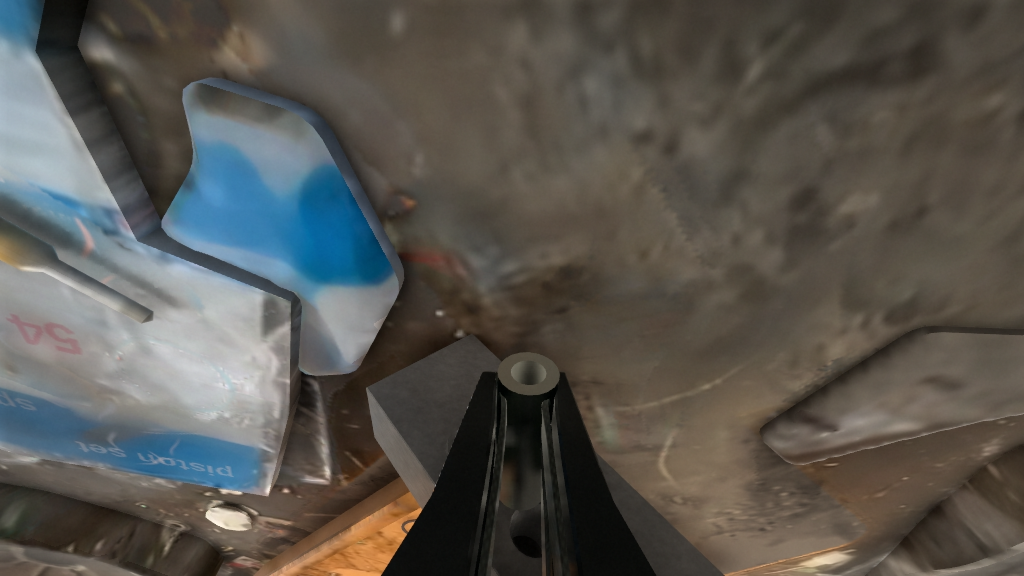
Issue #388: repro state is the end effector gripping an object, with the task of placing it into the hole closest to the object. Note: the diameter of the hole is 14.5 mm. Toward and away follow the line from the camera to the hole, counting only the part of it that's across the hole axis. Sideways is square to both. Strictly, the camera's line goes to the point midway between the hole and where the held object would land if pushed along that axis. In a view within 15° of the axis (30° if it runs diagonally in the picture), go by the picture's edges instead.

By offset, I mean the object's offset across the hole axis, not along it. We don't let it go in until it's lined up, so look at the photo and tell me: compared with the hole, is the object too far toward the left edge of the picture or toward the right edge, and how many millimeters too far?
Toward the left edge, 7.4 mm
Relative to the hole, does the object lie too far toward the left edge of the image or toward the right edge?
It lies too far toward the left edge.
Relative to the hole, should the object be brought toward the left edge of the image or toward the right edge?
It should be brought toward the right edge.
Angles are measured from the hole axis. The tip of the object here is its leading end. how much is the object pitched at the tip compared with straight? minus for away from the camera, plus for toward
+5°
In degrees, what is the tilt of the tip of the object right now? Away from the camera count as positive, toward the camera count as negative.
-5°
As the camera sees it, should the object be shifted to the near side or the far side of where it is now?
the near side
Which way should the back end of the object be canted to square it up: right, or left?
It should be canted right.
